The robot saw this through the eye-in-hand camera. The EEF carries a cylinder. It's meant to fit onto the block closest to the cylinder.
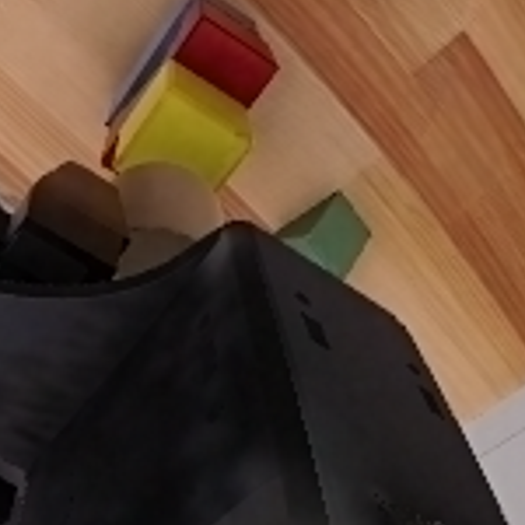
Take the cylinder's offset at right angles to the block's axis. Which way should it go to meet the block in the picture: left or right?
Right
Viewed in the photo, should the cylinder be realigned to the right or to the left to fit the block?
Right
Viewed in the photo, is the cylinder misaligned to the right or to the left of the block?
Left
